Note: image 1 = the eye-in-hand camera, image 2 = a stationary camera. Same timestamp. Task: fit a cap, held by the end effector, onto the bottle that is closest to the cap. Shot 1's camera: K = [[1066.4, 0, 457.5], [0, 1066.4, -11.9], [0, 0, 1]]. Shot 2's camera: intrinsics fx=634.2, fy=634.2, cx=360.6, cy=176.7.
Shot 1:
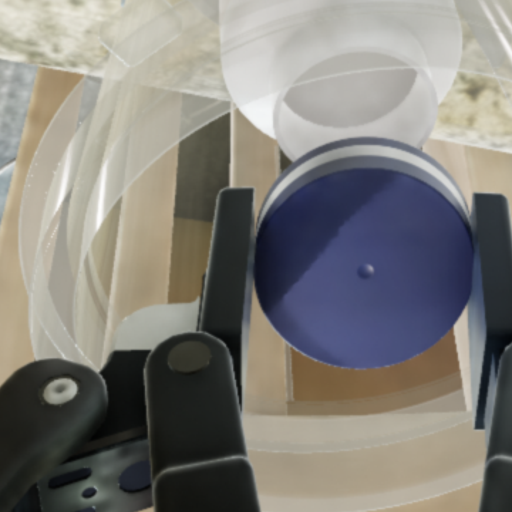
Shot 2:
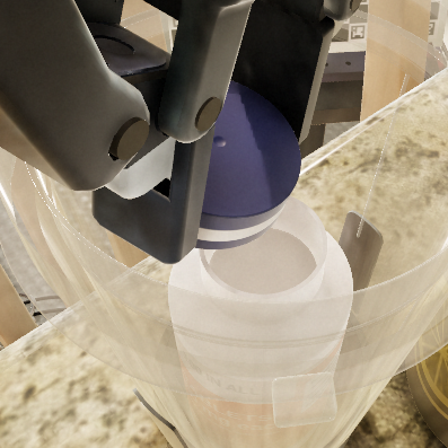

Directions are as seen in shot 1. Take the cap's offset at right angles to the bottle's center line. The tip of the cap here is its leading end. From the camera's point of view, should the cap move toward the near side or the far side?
Toward the near side.
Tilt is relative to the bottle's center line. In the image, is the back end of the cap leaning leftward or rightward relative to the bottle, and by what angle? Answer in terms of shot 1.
Leftward, 4°
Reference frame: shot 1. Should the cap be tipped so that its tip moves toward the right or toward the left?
Its tip should move toward the left.
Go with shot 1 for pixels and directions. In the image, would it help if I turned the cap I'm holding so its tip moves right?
No
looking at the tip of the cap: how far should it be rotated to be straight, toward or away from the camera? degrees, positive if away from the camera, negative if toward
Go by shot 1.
-18°
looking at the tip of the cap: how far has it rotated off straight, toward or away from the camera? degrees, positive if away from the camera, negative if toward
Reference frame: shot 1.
+18°
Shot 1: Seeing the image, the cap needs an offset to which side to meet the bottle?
The right
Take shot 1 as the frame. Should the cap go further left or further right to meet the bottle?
right
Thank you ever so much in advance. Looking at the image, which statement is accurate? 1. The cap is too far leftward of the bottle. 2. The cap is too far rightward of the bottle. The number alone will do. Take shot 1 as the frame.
1
